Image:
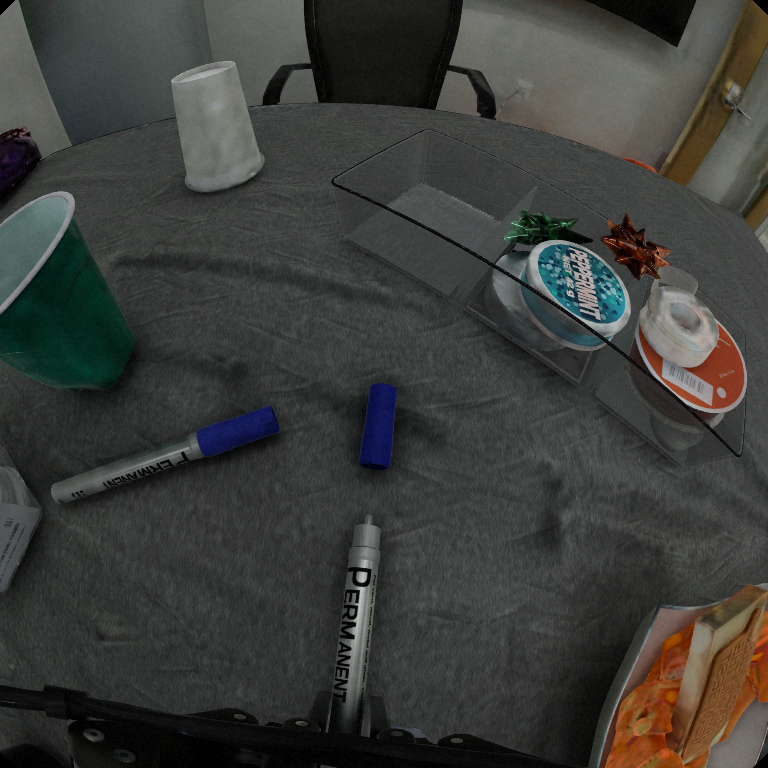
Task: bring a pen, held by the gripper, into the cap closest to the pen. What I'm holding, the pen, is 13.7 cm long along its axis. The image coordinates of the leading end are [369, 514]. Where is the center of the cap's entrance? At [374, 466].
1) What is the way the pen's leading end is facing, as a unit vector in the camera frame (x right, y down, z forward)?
[0.09, -0.75, 0.66]
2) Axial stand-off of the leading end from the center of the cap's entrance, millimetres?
25.8 mm
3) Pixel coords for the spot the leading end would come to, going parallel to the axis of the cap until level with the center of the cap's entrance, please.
[375, 464]
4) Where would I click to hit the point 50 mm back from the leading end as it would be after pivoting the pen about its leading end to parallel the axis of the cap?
[357, 611]
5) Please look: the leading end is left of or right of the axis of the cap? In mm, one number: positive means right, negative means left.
+0.3
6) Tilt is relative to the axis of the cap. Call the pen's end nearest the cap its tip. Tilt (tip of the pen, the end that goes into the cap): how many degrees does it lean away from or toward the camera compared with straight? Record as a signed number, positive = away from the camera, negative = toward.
16°
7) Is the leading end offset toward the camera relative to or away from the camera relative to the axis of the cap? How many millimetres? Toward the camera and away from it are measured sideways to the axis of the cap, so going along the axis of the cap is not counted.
Unclear from this view: somewhere between 12.0 mm toward and 1.0 mm toward. I'd look again from closer, or from another side.
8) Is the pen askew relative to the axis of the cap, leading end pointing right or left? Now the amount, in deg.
0°
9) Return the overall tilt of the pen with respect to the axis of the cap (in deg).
16°
